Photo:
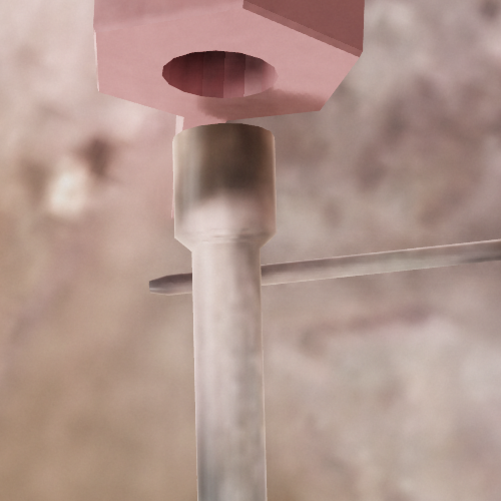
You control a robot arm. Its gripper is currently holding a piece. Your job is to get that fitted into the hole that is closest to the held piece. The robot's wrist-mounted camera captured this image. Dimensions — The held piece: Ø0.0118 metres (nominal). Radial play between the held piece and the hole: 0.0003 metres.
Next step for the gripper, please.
Tilt the piece's back end 4° left, pivoting on its leading end. Shift the piece 0.7 mm left and 7.1 mm toward the camera. Then guide it straight in.
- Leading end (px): [223, 140]
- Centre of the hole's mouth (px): [219, 76]
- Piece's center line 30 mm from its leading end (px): [229, 395]
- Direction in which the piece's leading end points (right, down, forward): [-0.02, -1.00, 0.04]
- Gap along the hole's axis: 4.7 mm
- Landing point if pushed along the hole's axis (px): [224, 100]
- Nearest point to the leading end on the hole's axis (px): [217, 118]
